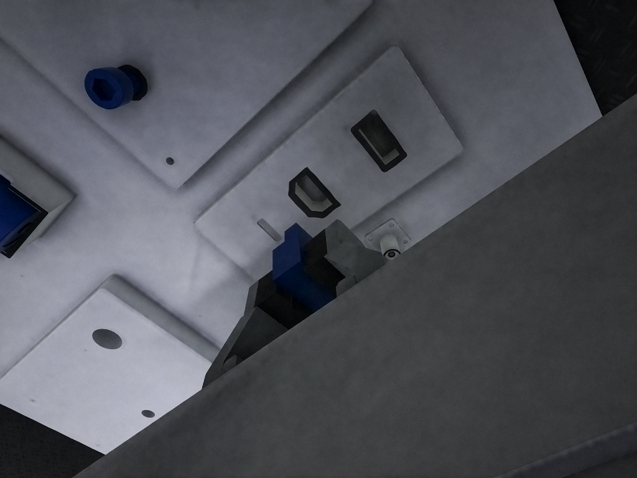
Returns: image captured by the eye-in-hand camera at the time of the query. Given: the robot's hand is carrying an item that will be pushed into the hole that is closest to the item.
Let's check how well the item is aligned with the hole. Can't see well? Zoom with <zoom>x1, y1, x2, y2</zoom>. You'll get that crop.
<zoom>180, 160, 380, 360</zoom>
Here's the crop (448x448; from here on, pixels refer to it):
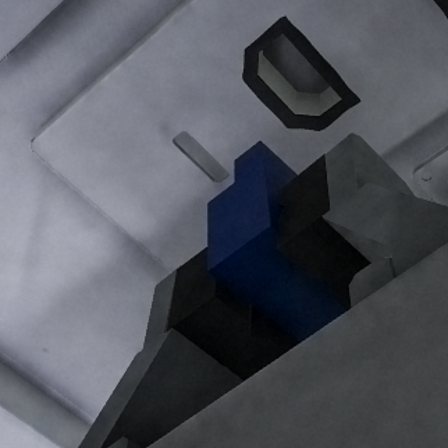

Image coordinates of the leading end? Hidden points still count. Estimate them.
(275, 183)

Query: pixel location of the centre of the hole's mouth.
(294, 82)

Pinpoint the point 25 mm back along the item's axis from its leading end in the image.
(286, 283)

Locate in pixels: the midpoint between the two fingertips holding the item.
(286, 230)

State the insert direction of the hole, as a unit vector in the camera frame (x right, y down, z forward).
[0.04, -0.52, 0.85]

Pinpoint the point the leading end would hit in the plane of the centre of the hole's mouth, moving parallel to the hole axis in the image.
(285, 108)

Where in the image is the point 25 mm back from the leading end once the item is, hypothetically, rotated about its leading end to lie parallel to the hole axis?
(262, 274)

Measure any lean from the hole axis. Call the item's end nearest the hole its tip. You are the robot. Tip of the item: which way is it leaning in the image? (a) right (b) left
b

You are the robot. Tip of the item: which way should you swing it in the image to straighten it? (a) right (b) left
a

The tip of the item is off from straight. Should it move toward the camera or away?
away

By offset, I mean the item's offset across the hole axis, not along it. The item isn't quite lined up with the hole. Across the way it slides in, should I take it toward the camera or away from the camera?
toward
